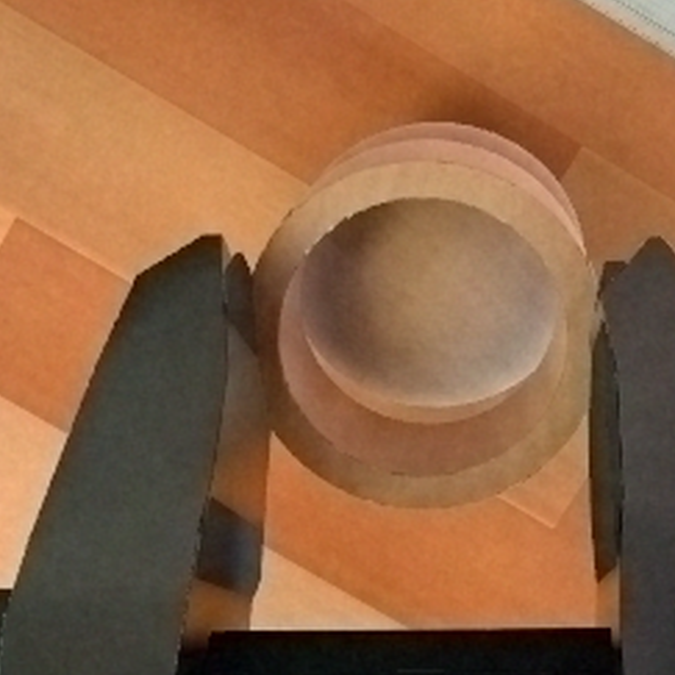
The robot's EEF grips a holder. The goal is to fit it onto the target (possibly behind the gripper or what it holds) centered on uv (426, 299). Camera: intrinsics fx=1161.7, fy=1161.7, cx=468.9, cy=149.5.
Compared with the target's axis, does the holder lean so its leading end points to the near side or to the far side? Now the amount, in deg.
0°

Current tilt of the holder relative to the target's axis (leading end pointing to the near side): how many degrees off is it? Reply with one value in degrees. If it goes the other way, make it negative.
0

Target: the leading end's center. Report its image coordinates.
(428, 300)

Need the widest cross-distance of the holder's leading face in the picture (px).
327

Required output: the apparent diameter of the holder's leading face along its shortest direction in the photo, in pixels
314

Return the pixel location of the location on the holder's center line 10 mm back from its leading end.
(425, 324)

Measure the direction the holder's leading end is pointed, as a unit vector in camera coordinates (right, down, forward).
[0.01, -0.15, 0.99]

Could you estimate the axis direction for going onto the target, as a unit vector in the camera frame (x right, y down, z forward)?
[0.01, -0.15, 0.99]

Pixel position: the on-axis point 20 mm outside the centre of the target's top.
(418, 349)

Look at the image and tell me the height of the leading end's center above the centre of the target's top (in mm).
1.1

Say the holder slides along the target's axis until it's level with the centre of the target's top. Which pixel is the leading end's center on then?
(429, 298)

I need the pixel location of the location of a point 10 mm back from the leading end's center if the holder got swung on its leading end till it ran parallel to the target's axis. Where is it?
(424, 324)

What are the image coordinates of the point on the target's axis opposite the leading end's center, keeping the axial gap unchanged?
(426, 302)
